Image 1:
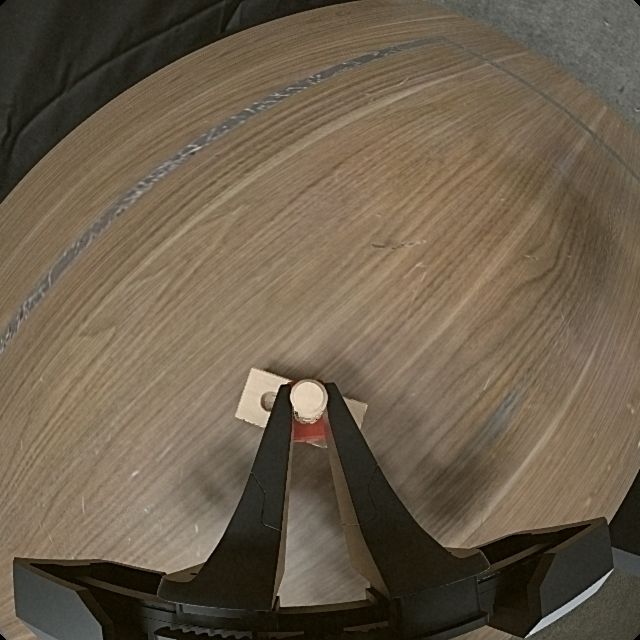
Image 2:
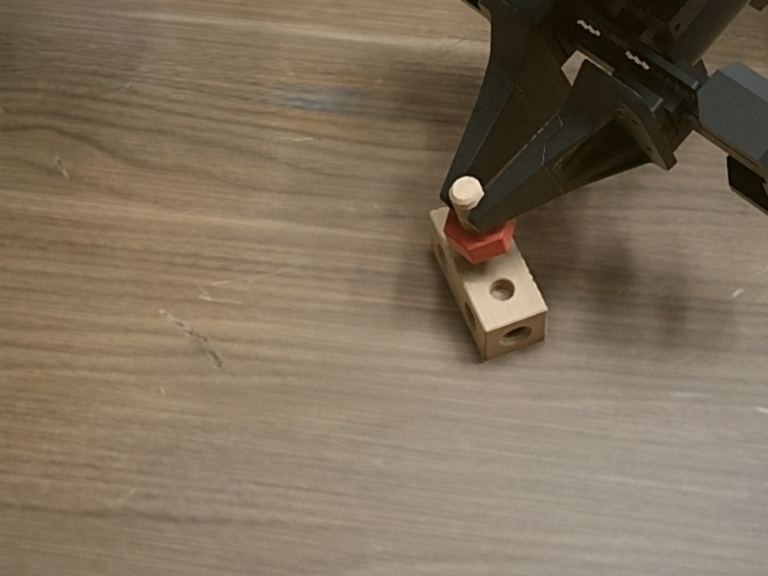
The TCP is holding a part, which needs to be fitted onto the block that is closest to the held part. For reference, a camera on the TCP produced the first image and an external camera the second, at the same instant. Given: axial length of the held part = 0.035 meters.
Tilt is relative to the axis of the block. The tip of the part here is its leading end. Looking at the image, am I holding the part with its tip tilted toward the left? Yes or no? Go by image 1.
Yes

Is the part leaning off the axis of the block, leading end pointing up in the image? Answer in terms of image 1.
No

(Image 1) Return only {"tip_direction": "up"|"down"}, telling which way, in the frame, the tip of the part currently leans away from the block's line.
{"tip_direction": "down"}

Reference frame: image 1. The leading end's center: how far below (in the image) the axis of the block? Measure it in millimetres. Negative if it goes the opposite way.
1.0
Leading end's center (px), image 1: (306, 414)
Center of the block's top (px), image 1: (299, 411)
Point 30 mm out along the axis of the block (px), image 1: (291, 411)
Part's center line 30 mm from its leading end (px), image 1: (308, 398)
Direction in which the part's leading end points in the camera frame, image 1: [-0.07, 0.46, 0.88]
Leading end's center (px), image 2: (482, 233)
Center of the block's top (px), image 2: (487, 259)
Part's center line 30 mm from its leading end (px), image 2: (466, 195)
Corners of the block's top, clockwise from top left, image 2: (428, 210), (489, 189), (548, 309), (485, 332)
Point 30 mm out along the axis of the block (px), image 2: (488, 218)
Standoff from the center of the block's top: 12.8 mm
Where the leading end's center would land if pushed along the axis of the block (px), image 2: (482, 250)
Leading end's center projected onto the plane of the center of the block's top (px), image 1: (308, 414)

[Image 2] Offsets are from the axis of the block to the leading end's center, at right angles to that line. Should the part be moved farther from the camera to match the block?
No

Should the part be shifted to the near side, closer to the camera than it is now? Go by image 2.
Yes

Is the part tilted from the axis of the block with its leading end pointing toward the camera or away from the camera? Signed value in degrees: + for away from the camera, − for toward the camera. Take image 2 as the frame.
2

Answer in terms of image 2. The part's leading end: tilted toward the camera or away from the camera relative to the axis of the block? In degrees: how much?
Away, 2 deg
